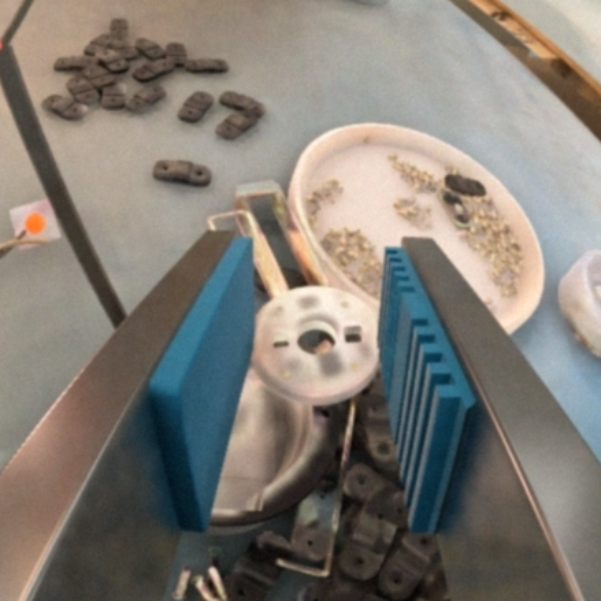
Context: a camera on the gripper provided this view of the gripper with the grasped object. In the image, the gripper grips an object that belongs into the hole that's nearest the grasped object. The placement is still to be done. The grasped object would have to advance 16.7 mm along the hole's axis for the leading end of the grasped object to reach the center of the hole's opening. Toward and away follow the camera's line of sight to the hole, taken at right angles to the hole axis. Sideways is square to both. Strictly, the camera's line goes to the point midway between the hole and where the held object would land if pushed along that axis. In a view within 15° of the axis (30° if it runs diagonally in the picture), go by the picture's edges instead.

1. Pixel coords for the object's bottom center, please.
(316, 345)

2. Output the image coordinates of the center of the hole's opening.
(225, 406)

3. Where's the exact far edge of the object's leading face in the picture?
(337, 296)

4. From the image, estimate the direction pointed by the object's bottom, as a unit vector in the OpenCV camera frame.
[-0.04, 0.68, 0.74]

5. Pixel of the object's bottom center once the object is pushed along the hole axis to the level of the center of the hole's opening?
(295, 378)

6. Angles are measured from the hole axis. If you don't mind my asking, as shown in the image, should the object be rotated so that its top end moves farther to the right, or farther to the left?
Its top end should move 16° farther to the right.

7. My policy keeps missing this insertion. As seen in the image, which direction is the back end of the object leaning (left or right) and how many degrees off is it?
Left, 16 degrees

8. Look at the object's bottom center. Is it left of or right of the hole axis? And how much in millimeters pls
right, 10.9 mm

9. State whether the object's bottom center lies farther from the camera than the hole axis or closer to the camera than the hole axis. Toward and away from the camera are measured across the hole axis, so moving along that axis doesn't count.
farther
